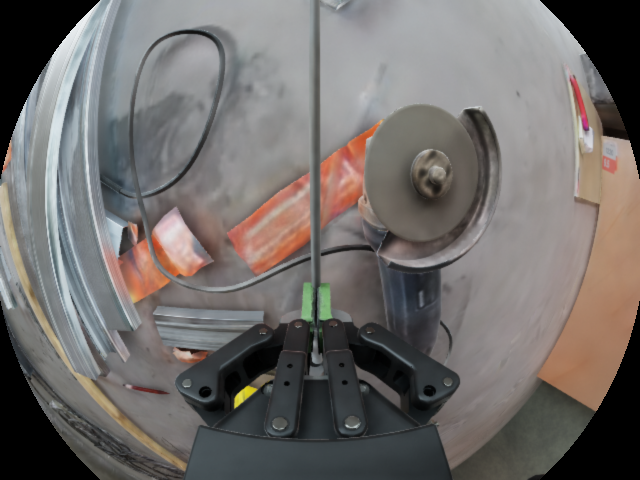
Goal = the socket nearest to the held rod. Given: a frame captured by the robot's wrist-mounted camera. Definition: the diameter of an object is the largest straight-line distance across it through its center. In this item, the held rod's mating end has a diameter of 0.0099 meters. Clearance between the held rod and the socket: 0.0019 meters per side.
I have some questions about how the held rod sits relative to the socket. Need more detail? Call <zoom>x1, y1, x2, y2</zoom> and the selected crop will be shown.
<zoom>260, 300, 360, 400</zoom>
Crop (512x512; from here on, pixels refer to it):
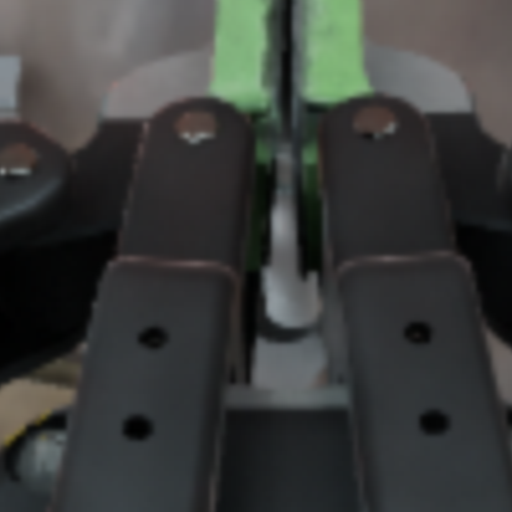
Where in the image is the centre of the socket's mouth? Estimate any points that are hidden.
[282, 316]
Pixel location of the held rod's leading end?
[293, 312]
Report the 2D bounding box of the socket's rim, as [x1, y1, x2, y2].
[245, 290, 319, 343]
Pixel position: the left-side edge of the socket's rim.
[244, 313]
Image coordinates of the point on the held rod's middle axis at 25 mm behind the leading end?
[292, 224]
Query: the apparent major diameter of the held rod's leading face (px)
53
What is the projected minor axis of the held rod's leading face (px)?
40
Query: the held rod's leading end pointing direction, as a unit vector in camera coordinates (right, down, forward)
[0.00, 0.92, 0.38]
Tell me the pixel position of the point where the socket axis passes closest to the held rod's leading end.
[283, 302]
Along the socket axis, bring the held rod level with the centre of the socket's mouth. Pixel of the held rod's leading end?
[292, 326]
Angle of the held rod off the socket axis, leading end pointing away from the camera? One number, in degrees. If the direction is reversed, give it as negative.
7
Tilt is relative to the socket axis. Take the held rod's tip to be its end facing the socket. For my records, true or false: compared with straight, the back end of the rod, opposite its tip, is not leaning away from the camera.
True
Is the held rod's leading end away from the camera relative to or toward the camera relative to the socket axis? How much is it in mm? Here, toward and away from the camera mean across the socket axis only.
2 mm toward
